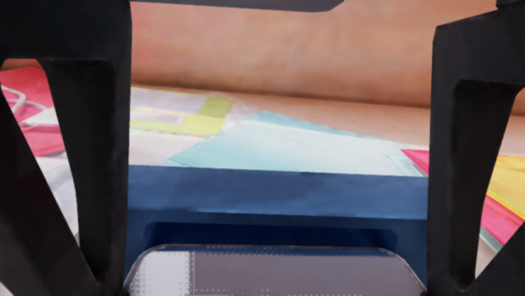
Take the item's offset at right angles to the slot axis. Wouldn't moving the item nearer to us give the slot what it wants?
Yes
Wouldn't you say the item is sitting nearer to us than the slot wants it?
No
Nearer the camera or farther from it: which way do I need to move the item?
Nearer the camera.
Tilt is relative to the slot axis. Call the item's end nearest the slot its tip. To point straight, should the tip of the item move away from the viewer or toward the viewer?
toward
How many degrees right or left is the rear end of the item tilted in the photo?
2° right.
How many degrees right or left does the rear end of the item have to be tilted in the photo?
2° left.
